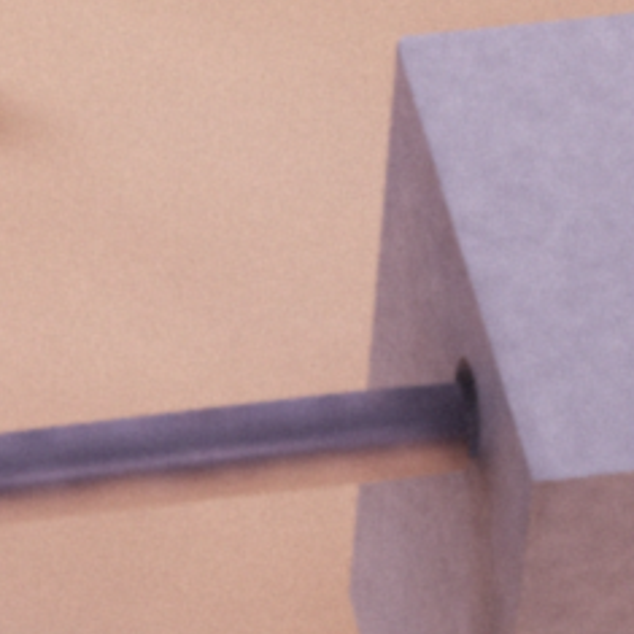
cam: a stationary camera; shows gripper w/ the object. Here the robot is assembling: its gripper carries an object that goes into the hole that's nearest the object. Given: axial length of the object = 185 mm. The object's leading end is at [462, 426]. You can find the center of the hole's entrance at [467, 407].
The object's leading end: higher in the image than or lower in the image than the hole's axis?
lower
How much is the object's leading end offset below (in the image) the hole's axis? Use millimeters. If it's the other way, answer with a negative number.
1.6
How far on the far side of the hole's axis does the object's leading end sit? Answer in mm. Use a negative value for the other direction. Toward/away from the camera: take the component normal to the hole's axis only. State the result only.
-0.5
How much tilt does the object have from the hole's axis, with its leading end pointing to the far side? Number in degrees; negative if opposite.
-4.8
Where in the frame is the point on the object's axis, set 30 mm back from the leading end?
[119, 462]
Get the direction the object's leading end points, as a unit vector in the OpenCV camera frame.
[0.99, -0.11, 0.07]
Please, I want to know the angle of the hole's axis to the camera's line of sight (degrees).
78.3°
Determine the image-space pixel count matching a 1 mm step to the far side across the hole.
2.3
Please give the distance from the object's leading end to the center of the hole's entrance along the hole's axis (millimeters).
0.7 mm
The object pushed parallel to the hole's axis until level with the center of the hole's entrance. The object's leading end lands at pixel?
[471, 425]
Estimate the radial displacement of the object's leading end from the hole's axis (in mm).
1.6 mm
